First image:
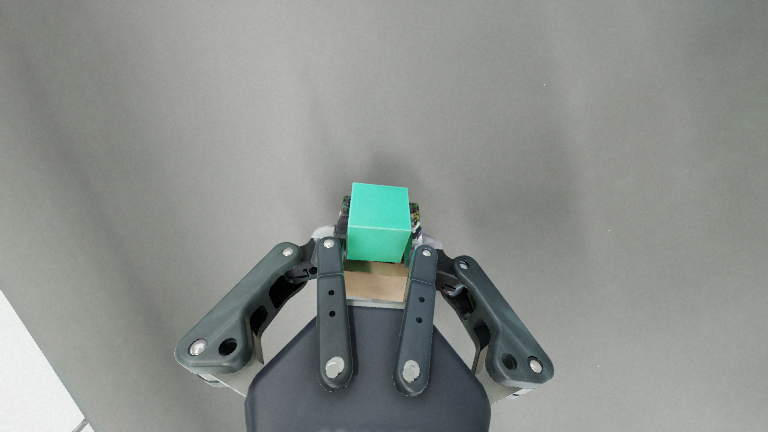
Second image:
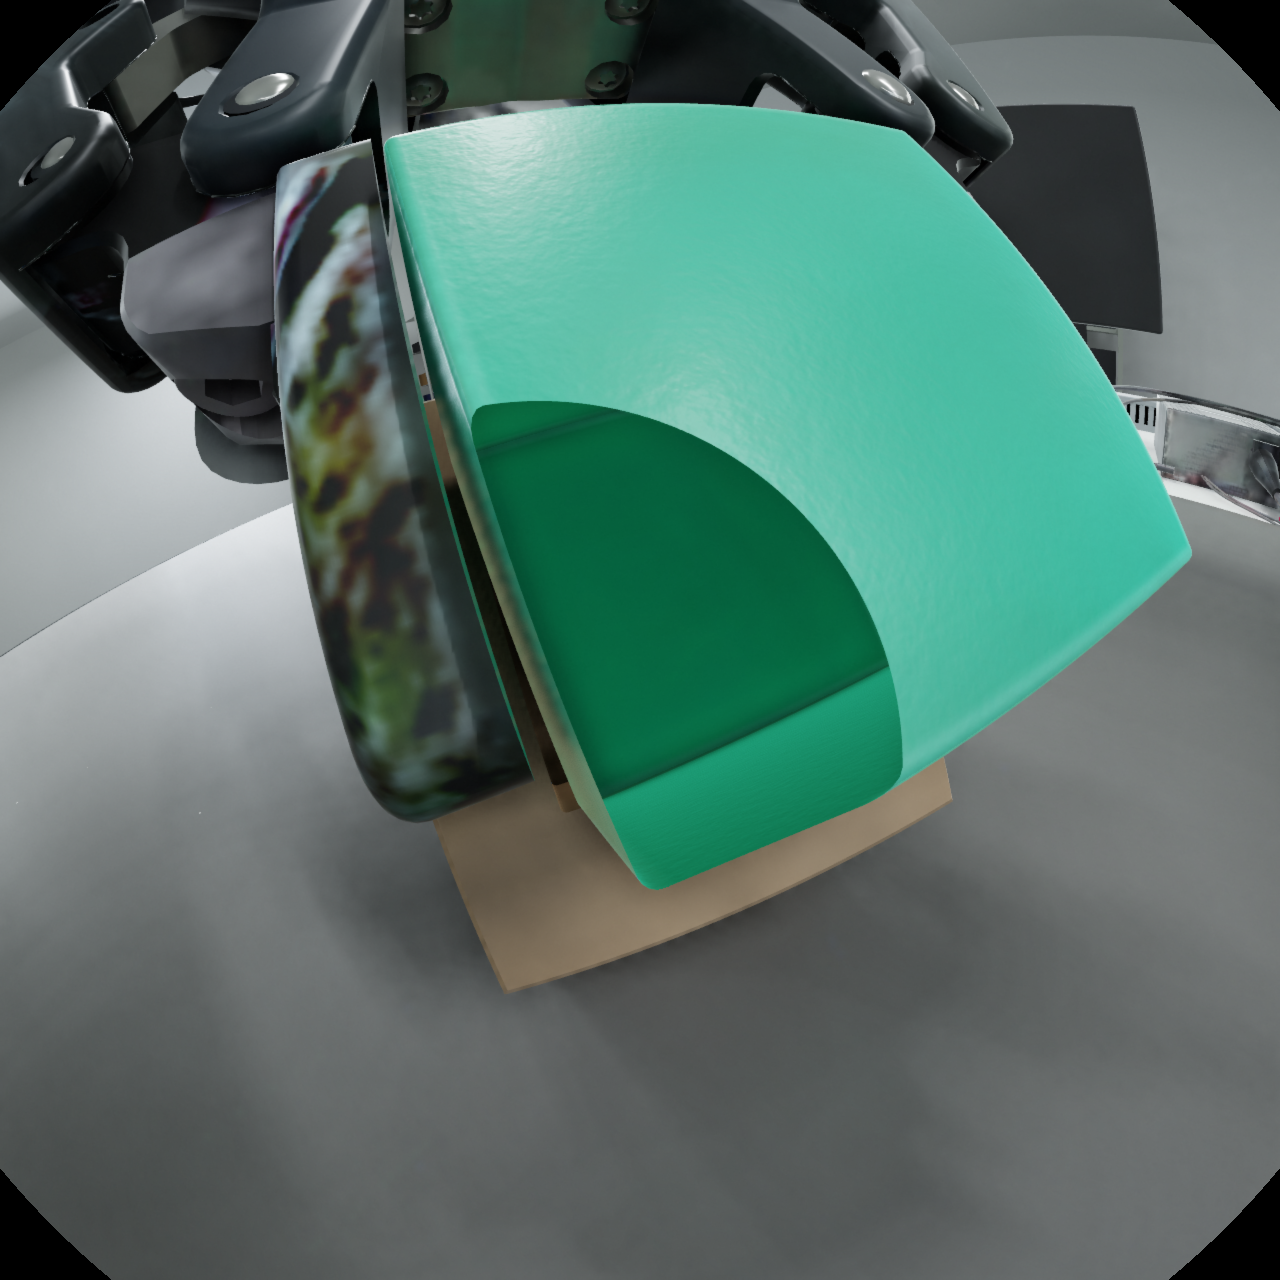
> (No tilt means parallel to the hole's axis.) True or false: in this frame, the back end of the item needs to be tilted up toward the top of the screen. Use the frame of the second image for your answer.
False

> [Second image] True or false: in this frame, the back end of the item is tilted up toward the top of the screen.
True

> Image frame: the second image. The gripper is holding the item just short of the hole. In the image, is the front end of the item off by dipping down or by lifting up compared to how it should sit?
down

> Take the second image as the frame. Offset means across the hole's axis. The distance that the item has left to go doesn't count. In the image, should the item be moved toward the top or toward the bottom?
Bottom

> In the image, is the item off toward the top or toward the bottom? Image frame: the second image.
Top

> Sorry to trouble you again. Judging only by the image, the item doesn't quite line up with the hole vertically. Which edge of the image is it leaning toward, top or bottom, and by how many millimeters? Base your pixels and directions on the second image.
Top, 2.0 mm

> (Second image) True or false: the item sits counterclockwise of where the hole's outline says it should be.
True.

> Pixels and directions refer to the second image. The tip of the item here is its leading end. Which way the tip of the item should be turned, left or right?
It should be turned to the left.

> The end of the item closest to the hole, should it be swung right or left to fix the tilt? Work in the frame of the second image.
It should be swung left.

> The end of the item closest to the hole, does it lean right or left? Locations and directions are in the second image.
It leans right.

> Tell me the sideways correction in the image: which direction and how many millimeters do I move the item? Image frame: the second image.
Right, 0.6 mm

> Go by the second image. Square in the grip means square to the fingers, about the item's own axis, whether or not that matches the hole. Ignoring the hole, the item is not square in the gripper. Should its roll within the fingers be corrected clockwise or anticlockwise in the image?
Clockwise
